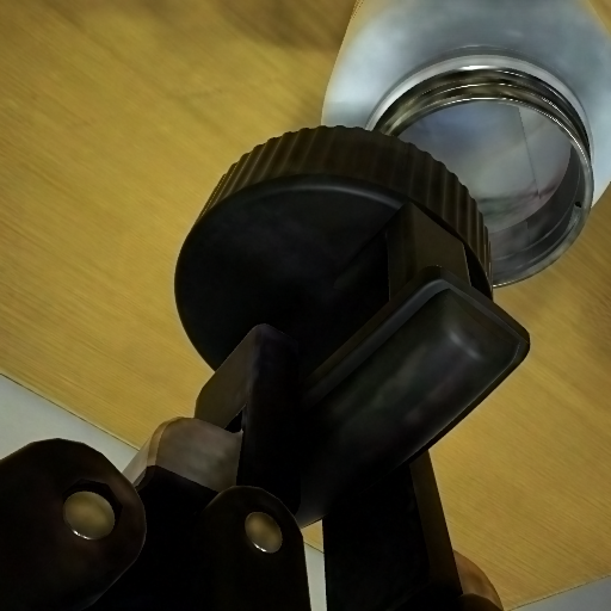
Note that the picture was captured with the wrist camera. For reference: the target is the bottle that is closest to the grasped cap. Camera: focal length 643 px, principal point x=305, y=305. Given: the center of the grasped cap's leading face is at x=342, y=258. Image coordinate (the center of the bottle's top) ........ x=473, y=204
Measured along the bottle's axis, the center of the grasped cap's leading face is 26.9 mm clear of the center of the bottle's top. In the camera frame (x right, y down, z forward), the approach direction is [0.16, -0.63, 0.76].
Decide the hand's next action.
Shift the grasped cap 31 mm right. Then push it straight on.

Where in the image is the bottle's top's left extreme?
x=361, y=199

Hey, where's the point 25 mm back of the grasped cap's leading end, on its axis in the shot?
x=325, y=329

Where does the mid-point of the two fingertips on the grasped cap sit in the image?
x=309, y=400

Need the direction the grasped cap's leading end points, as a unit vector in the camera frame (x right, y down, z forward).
[0.18, -0.64, 0.74]

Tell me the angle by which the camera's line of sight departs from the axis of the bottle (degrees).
30.7

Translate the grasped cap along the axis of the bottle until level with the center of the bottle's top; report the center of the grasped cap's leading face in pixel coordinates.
x=353, y=200
